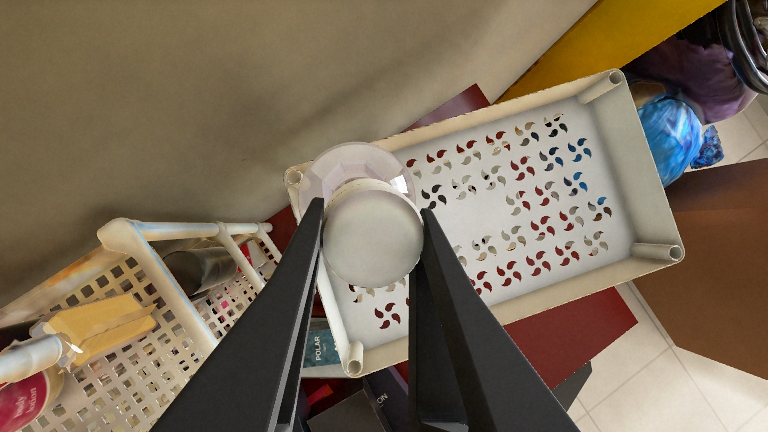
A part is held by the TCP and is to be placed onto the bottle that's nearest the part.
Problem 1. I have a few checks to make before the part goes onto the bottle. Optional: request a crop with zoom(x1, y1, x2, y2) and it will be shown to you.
zoom(290, 100, 480, 290)
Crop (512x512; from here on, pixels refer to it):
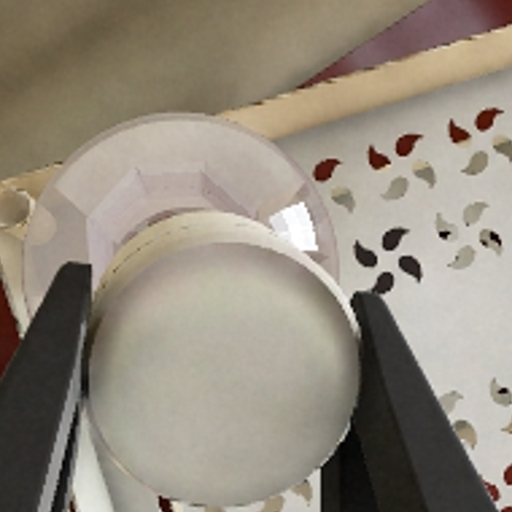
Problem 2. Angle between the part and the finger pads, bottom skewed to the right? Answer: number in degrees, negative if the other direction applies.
0.2
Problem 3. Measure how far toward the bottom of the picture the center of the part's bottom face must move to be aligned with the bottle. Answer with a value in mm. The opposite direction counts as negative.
-12
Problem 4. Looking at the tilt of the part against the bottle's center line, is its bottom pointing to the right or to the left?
left
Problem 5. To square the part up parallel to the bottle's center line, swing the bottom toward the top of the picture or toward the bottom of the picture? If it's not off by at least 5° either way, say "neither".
down
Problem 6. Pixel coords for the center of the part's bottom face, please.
(208, 328)
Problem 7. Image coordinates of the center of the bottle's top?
(175, 248)
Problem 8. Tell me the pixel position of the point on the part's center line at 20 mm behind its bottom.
(221, 363)
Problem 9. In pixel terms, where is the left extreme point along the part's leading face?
(89, 330)
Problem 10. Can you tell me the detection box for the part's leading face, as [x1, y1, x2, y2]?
[89, 211, 322, 440]
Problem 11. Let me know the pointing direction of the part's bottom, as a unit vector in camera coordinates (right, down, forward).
[-0.13, -0.18, 0.98]
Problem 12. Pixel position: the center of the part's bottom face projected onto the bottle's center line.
(173, 242)
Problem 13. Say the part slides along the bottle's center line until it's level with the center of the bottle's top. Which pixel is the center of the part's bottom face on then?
(207, 330)
